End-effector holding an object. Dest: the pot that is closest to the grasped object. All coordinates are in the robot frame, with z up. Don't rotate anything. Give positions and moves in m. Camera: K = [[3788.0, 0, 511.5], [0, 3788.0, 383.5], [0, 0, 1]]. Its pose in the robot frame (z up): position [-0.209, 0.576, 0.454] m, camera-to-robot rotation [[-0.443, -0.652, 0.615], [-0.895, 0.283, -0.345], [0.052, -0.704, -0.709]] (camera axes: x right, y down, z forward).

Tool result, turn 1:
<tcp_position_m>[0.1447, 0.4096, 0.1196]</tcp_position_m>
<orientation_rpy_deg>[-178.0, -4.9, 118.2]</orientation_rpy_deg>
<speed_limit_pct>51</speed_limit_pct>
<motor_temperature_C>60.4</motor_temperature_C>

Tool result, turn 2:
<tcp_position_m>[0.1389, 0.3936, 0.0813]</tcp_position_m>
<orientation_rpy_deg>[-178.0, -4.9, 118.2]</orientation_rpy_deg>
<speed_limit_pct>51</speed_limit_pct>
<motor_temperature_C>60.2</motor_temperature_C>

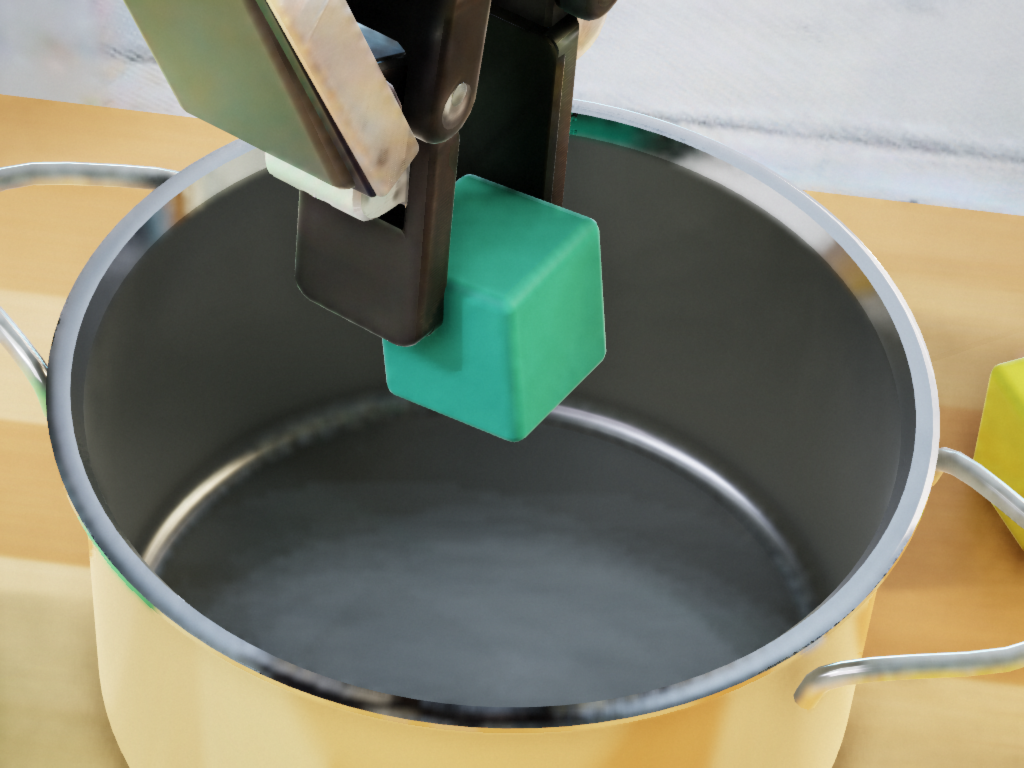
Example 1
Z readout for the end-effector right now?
0.0813 m
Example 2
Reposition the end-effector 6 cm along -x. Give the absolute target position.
[0.0789, 0.3936, 0.0813]
